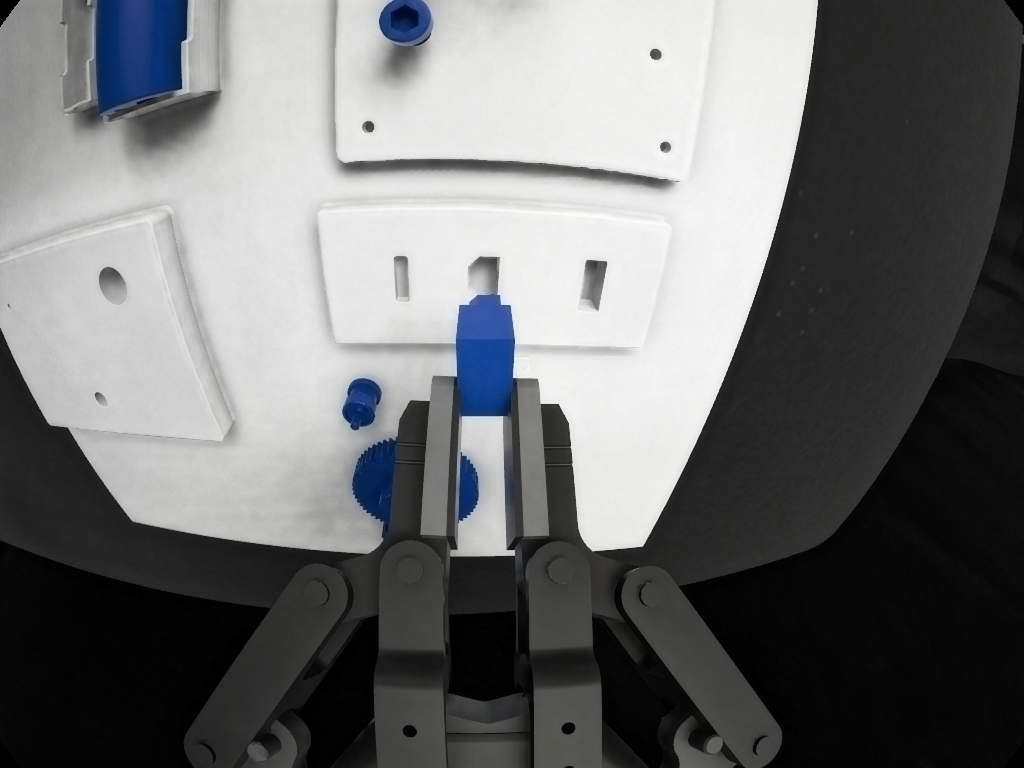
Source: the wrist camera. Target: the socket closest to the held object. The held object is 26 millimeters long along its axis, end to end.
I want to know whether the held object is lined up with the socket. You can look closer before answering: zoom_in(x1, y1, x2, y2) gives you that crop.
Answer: zoom_in(370, 210, 600, 440)
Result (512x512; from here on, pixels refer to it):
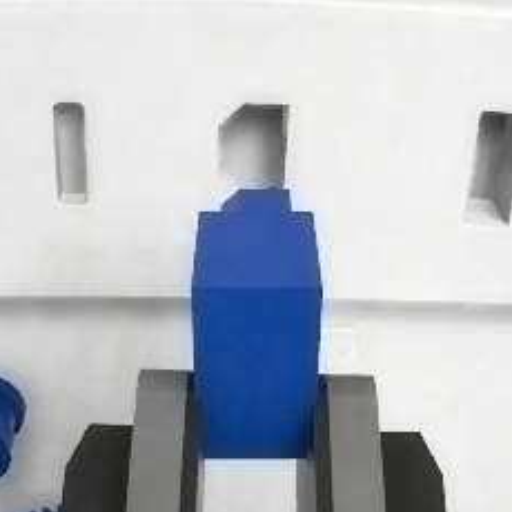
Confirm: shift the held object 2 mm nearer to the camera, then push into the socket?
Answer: No. That move goes the wrong way. Shift the held object 2 mm further from the camera. Then slide it straight in.
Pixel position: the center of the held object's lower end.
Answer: (254, 250)
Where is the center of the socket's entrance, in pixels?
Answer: (251, 162)
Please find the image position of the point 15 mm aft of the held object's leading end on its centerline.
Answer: (255, 317)
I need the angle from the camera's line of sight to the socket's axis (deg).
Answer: 24
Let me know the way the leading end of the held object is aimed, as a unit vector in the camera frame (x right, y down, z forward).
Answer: [-0.06, -0.60, 0.80]
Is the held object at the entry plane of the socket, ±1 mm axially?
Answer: No
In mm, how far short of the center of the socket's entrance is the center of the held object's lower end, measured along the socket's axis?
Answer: 30 mm
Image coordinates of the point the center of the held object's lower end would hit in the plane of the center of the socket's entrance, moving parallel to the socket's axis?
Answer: (250, 152)
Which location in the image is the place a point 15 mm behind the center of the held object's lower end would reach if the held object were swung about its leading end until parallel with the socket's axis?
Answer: (257, 318)
